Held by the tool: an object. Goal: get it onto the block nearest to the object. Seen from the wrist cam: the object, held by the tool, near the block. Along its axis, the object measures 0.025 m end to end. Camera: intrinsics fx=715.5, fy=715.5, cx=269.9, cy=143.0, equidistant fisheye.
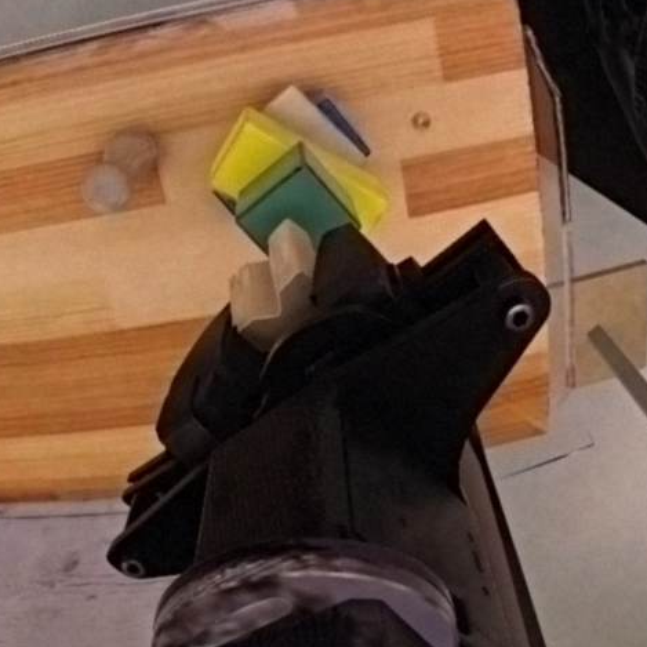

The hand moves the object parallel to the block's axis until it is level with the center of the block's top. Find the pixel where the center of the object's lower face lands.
(287, 225)
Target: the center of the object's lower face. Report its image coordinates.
(291, 273)
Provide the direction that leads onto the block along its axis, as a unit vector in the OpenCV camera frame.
[0.00, -0.24, 0.97]
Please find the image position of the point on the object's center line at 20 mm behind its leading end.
(301, 318)
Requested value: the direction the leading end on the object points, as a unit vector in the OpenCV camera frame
[-0.10, -0.38, 0.92]
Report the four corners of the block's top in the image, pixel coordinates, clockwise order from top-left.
(232, 221), (304, 161), (364, 228), (292, 284)
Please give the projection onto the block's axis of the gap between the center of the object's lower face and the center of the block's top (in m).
0.0367 m
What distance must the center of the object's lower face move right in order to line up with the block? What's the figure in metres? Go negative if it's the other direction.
0.0035
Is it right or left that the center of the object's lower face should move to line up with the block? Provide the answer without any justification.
right
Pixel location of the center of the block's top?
(298, 225)
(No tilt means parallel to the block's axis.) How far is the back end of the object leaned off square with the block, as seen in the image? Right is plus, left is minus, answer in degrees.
5°
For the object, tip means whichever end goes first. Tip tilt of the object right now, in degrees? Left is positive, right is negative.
+5°
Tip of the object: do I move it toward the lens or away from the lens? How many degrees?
Away from the lens, 9°
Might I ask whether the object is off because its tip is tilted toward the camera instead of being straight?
Yes
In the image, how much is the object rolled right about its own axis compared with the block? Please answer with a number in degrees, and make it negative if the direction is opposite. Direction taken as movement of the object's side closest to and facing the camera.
-9
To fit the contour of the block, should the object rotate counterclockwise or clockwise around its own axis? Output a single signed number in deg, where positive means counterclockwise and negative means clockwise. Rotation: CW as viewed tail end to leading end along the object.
-9
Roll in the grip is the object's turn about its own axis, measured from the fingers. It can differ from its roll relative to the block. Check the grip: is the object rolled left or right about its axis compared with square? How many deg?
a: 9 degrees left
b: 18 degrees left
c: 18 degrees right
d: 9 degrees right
a
